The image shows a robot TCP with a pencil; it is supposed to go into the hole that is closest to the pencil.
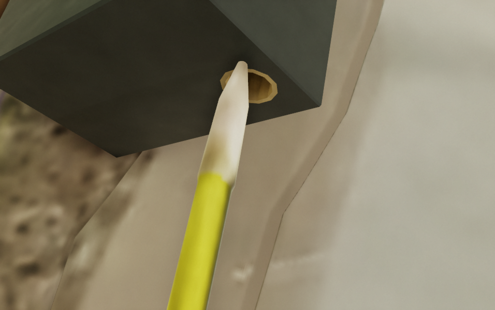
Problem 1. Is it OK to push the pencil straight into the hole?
Not yet. Move the pencil 2 mm right and 8 mm away from the camera. Then push it straight in.
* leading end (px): x=242, y=64
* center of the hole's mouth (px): x=248, y=86
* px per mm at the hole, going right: 5.1
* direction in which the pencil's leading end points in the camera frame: [0.18, -0.88, 0.44]
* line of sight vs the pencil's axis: 54.7°
